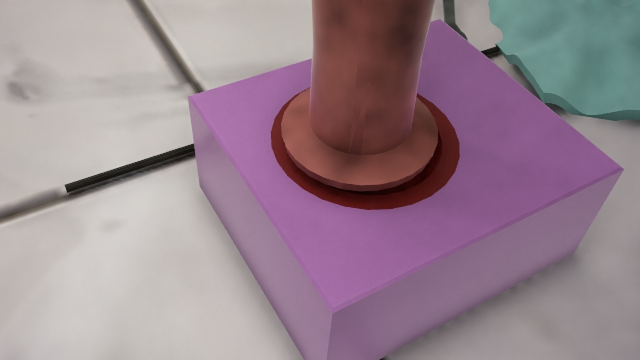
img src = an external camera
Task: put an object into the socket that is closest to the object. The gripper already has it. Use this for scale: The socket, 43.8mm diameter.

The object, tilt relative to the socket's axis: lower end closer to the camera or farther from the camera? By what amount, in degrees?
0 degrees
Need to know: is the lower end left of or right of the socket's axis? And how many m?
0.0019 m left
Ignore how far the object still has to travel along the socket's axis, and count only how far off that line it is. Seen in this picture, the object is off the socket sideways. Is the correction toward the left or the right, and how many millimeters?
Toward the right, 1.9 mm
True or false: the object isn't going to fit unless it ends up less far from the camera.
False
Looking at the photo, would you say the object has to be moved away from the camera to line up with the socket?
Yes
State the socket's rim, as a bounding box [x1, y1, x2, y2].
[288, 88, 442, 195]
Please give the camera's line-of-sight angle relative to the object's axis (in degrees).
47
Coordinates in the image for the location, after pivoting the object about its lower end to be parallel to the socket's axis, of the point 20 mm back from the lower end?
(366, 77)
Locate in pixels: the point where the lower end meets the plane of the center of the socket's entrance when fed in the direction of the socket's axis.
(357, 143)
